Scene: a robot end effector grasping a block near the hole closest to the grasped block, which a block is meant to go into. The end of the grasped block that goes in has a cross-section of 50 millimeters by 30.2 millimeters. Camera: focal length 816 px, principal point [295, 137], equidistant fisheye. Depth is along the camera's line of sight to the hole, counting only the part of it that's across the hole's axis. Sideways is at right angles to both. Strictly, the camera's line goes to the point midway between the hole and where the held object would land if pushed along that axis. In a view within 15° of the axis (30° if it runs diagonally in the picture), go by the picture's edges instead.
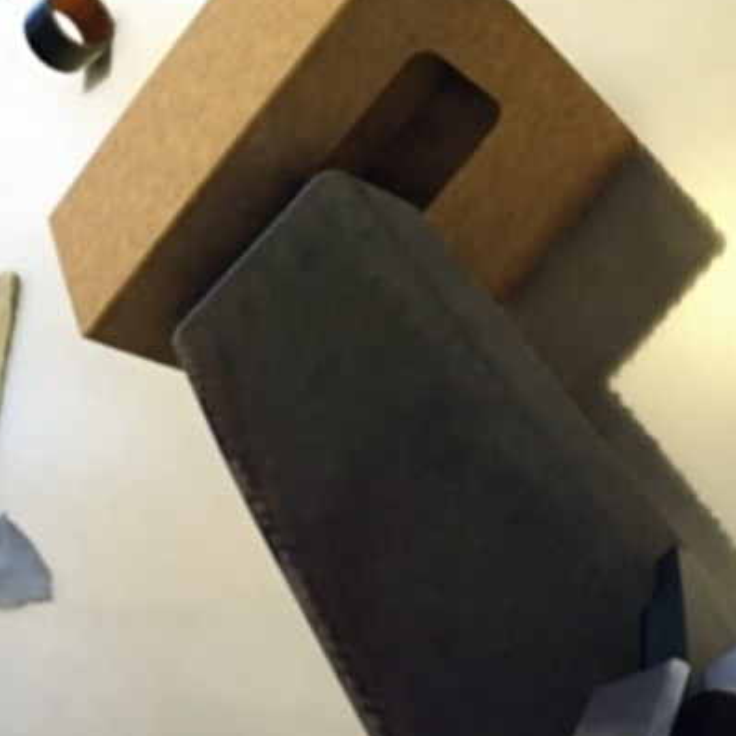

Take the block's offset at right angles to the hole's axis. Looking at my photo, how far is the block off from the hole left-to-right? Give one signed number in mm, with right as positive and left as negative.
-27.1 mm

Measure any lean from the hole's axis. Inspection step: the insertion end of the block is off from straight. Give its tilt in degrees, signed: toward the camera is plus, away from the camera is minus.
7°

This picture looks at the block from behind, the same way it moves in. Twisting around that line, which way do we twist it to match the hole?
Clockwise.
